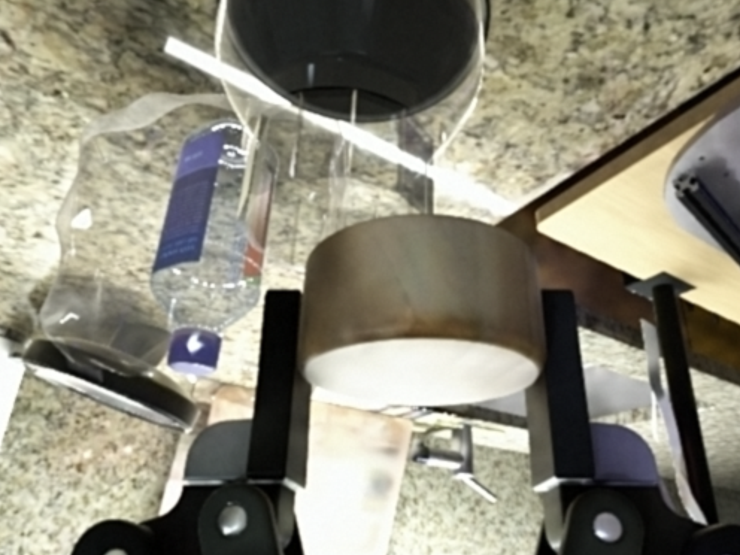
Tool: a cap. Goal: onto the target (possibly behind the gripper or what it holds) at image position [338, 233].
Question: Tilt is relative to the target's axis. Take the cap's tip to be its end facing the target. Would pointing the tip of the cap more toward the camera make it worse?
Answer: Yes
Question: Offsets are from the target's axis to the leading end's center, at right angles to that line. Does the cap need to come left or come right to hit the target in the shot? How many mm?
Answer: Left, 18.2 mm
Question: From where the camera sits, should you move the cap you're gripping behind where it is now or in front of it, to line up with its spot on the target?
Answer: In front
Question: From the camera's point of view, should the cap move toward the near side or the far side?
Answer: Toward the near side.
